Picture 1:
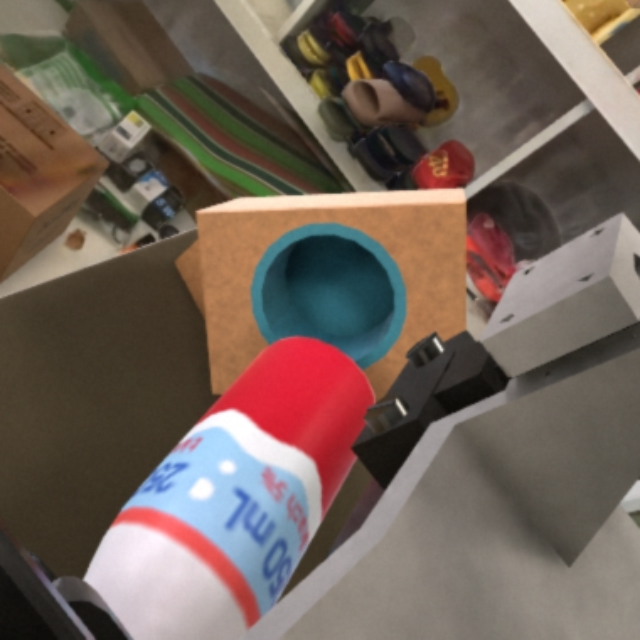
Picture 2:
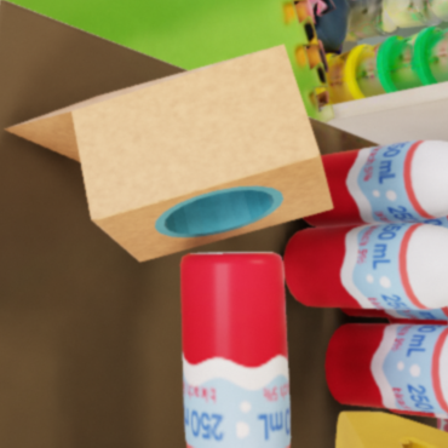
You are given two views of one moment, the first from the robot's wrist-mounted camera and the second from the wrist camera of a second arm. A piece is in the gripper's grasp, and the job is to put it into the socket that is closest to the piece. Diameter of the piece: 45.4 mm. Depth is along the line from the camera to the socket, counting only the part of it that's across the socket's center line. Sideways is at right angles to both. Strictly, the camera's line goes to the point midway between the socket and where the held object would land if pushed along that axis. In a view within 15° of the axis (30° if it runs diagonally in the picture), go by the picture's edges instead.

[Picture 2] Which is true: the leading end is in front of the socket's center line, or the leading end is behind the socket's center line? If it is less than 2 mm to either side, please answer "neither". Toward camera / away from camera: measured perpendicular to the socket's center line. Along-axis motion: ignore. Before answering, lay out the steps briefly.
Picture 2: leading end at [231, 252], socket at [219, 213]
Picture 1: leading end at [317, 387], socket at [326, 301]
Let g be the gap along the axis, d the offset away from picture 2's camera, and s the offset to the right in picture 2
s ≈ 0.8 mm
In picture 2 it looks 18.4 mm out along the axis: 0.95 g + 0.32 d = 18.4
In picture 1 it looks 26.0 mm out along the axis: 0.32 g + 0.81 d - 0.49 s = 26.0
Solving: g = 9.7 mm, d = 28.8 mm
=> behind
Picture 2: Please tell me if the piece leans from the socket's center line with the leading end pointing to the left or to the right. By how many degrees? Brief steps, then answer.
Leading end at [231, 252]
50 mm back along its center line: [235, 368]
If it were straight, that would be at [260, 365]
The difference has a component of 25.4 px to the left
At about 2.33 px/mm, that's 25.4 / 2.33 = 10.9 mm
Its tail end leans asin(10.9 / 50) = 13° that way, so its leading end points to the right
=> 13° right
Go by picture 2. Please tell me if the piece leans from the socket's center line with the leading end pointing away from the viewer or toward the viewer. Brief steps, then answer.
If it were straight, the piece would be seen about 74° from end-on
It's seen about 91° from end-on
Its tail end leans 91 - 74 = 17° away from the viewer, so its leading end points toward the viewer
=> toward
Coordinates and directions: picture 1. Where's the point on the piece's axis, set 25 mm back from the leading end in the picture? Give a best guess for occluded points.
[284, 433]
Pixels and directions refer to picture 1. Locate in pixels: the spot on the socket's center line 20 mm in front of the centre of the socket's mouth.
[314, 316]
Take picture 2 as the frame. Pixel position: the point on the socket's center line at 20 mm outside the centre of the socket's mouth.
[230, 258]
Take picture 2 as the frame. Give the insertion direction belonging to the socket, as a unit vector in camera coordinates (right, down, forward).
[-0.18, -0.87, 0.46]
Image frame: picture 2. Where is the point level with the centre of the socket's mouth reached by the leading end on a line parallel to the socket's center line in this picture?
[225, 232]
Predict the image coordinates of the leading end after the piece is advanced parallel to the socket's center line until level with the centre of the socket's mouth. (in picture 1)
[323, 377]
